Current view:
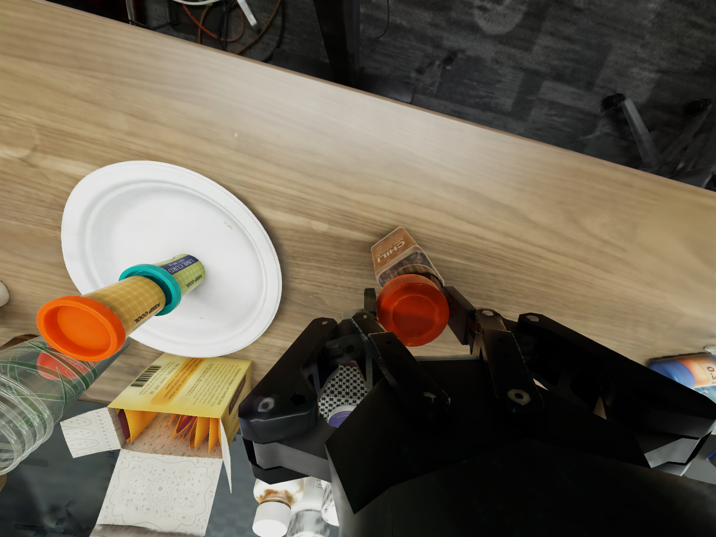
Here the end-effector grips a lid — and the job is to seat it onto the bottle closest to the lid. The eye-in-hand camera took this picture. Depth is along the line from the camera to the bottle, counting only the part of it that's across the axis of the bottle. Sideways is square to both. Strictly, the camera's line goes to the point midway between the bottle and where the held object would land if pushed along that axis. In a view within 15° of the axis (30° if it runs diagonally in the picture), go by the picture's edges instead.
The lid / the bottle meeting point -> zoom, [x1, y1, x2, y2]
[340, 210, 480, 350]
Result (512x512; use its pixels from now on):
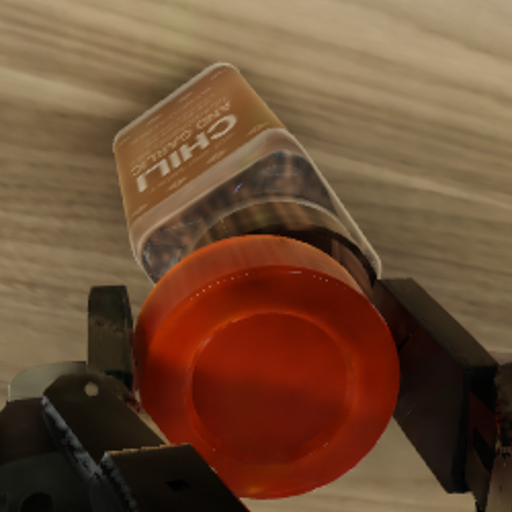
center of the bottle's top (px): (283, 312)
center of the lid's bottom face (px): (252, 348)
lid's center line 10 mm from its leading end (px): (262, 372)
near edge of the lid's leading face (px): (204, 245)
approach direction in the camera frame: [0.00, -0.36, 0.93]
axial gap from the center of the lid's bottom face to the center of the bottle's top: 8.3 mm
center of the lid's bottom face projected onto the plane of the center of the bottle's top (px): (243, 327)

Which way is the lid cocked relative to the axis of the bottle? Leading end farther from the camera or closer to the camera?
farther

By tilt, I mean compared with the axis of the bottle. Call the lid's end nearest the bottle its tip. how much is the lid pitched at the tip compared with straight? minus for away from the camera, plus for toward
-6°

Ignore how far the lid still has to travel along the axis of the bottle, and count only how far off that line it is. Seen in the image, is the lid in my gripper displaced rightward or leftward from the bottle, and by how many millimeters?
Leftward, 8.1 mm
